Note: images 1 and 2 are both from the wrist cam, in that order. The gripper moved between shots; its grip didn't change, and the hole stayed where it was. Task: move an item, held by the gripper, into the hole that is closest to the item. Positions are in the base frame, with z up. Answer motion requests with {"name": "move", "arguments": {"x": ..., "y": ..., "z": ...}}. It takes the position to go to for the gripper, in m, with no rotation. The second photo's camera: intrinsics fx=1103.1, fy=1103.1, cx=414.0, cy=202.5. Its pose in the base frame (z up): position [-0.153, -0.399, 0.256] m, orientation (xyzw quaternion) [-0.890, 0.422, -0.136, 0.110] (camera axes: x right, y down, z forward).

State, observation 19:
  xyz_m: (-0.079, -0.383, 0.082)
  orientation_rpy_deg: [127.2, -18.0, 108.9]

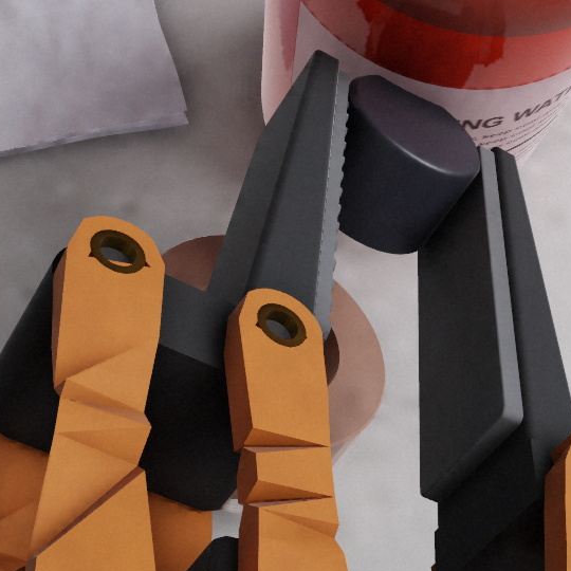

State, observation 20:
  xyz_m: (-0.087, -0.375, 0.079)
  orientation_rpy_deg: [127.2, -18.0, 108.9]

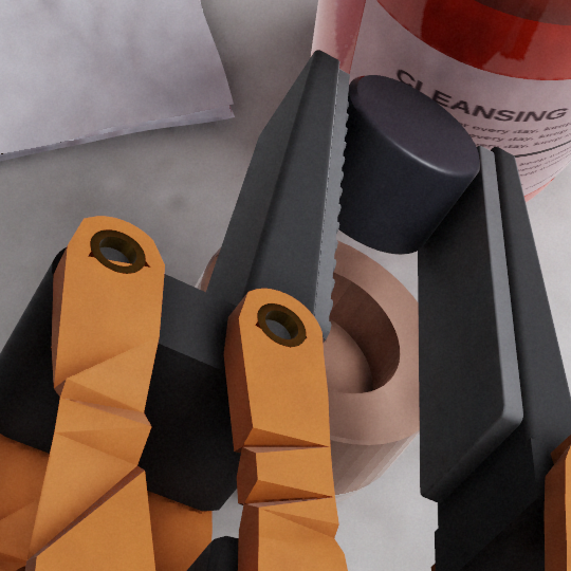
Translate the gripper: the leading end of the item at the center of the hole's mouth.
{"name": "move", "arguments": {"x": -0.103, "y": -0.383, "z": 0.058}}
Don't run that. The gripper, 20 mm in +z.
{"name": "move", "arguments": {"x": -0.087, "y": -0.375, "z": 0.099}}
